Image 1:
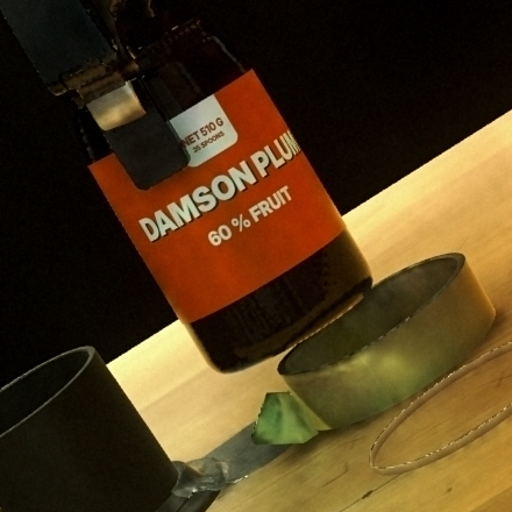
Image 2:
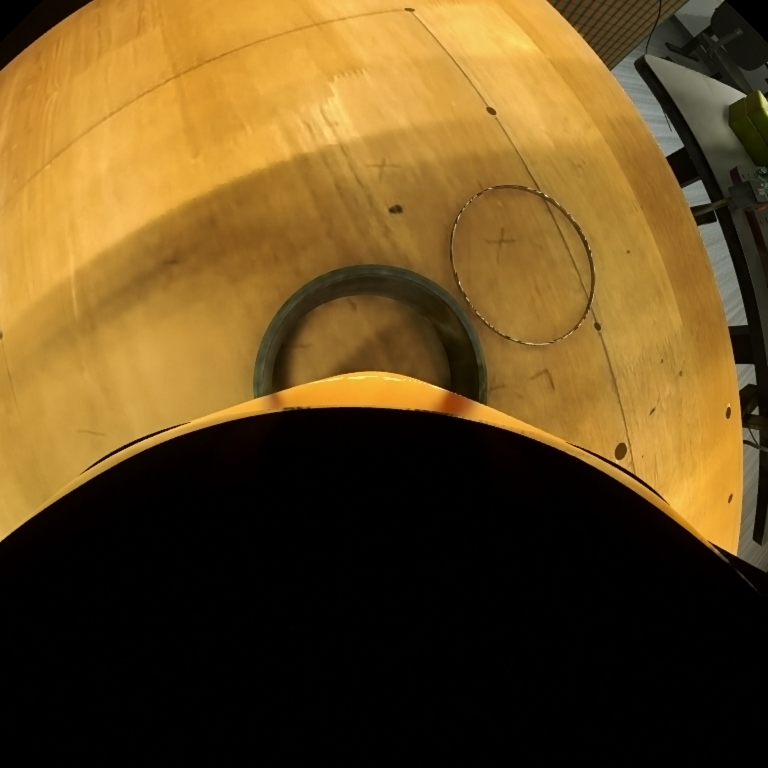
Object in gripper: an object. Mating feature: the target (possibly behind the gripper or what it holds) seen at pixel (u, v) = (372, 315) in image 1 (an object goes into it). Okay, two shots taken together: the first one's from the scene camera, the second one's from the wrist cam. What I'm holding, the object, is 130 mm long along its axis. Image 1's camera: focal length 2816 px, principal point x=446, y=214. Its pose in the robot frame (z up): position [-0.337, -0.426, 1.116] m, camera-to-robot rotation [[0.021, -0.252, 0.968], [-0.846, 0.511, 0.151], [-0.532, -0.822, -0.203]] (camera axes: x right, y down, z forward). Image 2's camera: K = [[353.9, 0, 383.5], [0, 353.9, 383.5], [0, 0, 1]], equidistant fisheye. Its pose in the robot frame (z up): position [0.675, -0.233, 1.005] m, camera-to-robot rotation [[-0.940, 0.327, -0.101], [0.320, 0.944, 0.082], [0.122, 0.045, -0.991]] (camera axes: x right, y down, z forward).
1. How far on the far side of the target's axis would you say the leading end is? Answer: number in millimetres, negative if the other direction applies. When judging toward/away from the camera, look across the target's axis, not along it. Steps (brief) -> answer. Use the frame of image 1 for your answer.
Leading end at x=299, y=332, target at x=372, y=315
Gap along the axis ≈ 6.2 mm
Pushed straight in, it lands at x=308, y=346
Its miss has a component of 9.9 px farther from the camera
Scale that way ≈ 0.58 px/mm
Offset = 9.9 / 0.58 = 17.1 mm
=> 17.1
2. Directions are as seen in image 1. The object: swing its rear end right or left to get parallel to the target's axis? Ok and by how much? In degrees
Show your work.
Leading end at x=299, y=332
50 mm back along its center line: x=231, y=219
If it were straight, that would be at x=226, y=223
The difference has a component of 6.3 px right
At about 2.68 px/mm, that's 6.3 / 2.68 = 2.4 mm
Its rear end leans asin(2.4 / 50) = 3° that way, so its leading end points left
=> Left, 3°
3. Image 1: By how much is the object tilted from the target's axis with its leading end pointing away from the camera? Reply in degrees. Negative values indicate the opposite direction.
-5
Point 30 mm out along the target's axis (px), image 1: x=328, y=249
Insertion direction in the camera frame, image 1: [0.53, 0.82, 0.20]
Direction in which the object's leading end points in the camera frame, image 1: [0.50, 0.86, 0.11]
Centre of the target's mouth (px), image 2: x=374, y=383
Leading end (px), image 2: x=372, y=480
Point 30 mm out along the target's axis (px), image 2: x=385, y=388
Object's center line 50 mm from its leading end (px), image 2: x=369, y=560
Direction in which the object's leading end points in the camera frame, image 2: [-0.02, -0.05, 1.00]
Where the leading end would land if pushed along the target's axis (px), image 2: x=370, y=475
